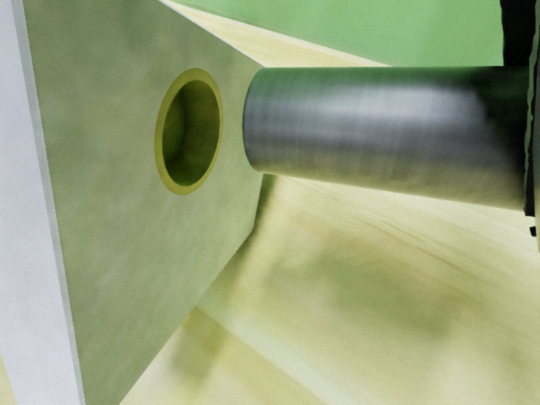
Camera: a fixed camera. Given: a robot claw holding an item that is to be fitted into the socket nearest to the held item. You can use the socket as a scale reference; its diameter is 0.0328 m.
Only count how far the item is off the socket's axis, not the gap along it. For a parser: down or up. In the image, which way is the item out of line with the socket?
up
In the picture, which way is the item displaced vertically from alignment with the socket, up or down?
Up
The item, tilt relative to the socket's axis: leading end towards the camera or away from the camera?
away
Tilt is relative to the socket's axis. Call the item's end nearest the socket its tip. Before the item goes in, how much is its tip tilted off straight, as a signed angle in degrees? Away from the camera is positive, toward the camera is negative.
+7.7°
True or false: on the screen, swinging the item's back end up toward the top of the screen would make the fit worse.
True
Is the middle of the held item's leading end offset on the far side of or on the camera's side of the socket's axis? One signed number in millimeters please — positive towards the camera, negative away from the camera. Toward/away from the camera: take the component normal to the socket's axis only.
-7.6
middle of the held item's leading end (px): (264,123)
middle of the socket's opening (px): (196,136)
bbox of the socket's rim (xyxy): [162, 80, 219, 186]
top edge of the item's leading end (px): (269,70)
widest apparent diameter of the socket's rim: 107 px
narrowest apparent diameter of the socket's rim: 56 px
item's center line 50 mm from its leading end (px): (442,136)
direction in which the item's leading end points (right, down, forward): [-0.93, -0.18, 0.33]
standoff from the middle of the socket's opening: 18.9 mm
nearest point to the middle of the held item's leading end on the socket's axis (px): (251,150)
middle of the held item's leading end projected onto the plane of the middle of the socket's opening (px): (211,111)
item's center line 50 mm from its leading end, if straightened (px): (426,160)
